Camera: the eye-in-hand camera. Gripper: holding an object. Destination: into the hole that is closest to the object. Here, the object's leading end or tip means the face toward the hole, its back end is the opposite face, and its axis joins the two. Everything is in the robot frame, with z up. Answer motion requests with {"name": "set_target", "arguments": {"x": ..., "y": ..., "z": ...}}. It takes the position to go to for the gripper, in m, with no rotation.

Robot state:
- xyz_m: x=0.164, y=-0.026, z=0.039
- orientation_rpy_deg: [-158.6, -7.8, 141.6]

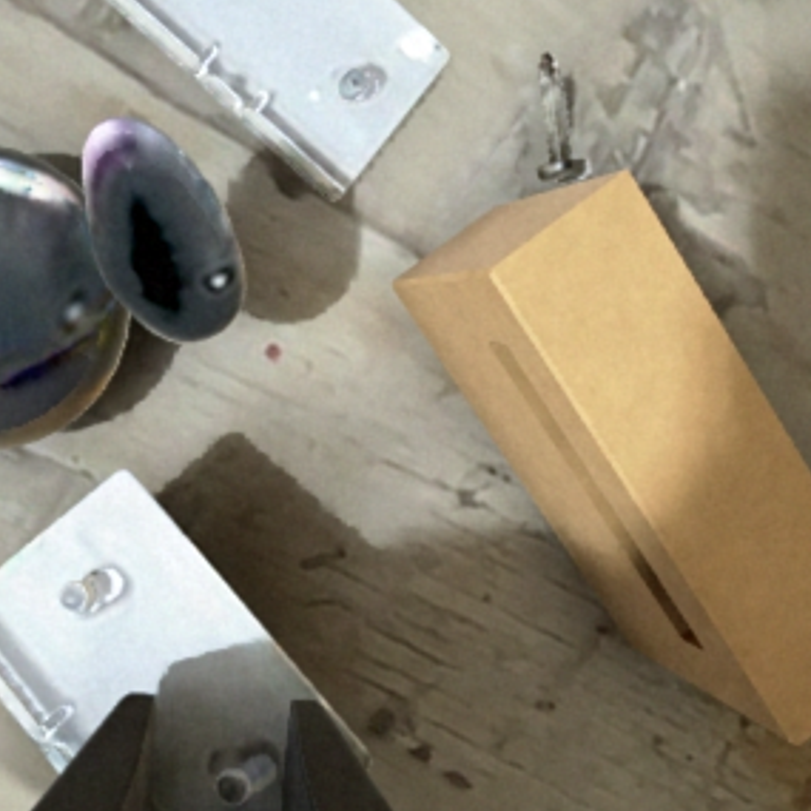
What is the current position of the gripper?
x=0.164, y=-0.026, z=0.039

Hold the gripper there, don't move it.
{"name": "set_target", "arguments": {"x": 0.164, "y": -0.026, "z": 0.039}}
